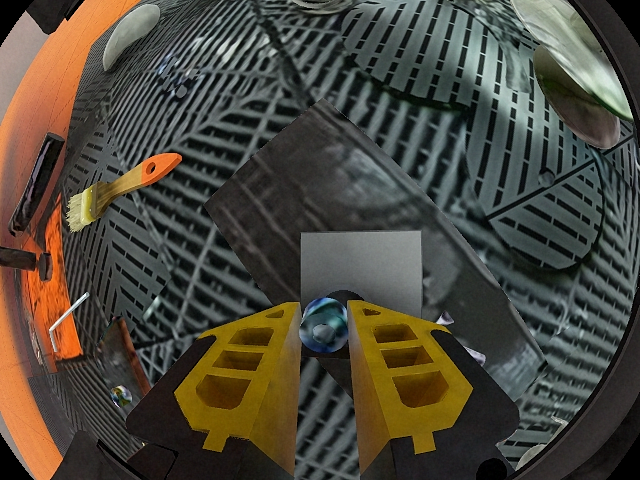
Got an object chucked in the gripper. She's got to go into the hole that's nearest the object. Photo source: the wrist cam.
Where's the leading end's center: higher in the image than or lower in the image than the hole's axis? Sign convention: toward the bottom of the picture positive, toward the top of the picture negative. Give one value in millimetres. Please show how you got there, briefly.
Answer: Leading end at (325, 316), hole at (343, 316)
Gap along the axis ≈ 8.4 mm
Pushed straight in, it lands at (328, 312)
Its miss has a component of 3.7 px toward the top of the picture
Scale that way ≈ 2.22 px/mm
Offset = 3.7 / 2.22 = 1.7 mm
So: -1.7
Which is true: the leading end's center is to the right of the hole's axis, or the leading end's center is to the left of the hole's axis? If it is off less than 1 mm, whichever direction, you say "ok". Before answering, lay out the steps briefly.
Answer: Leading end at (325, 316), hole at (343, 316)
Gap along the axis ≈ 8.4 mm
Pushed straight in, it lands at (328, 312)
Its miss has a component of 14.4 px left
Scale that way ≈ 2.28 px/mm
Offset = 14.4 / 2.28 = 6.3 mm
So: left
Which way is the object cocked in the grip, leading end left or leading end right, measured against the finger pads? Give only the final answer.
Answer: right
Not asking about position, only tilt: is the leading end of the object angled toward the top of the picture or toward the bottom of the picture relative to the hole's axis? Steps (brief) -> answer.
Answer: Leading end at (325, 316)
10 mm back along its center line: (324, 329)
If it were straight, that would be at (321, 321)
The difference has a component of 8.5 px toward the bottom of the picture
At about 2.58 px/mm, that's 8.5 / 2.58 = 3.3 mm
Its tail end leans asin(3.3 / 10) = 19° that way, so its leading end points toward the top of the picture
So: up
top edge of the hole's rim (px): (343, 290)
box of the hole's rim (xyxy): [317, 290, 369, 341]
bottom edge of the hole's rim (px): (342, 341)
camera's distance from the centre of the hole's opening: 11.4 cm
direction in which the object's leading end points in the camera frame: [0.08, -0.24, 0.97]
